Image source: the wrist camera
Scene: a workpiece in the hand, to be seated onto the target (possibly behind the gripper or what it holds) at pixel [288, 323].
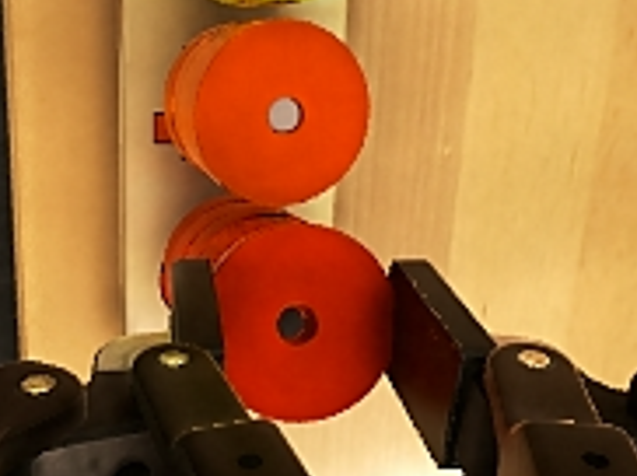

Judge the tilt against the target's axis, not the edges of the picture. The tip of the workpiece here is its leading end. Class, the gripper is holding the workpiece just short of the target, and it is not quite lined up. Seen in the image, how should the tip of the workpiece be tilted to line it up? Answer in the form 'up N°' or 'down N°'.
up 13°
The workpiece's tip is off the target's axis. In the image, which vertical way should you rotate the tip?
Up
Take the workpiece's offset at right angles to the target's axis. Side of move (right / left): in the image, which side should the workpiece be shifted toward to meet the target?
Right
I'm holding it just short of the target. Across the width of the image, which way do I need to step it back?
To the right.
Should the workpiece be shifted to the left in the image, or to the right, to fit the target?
It should be shifted to the right.
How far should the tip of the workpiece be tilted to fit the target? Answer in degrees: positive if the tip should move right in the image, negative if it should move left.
-7°
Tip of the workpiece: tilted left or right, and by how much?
Right by 7°
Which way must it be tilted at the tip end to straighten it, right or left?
left
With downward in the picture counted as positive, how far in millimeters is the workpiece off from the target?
-3.3 mm
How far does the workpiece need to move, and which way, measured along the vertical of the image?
3.3 mm toward the bottom
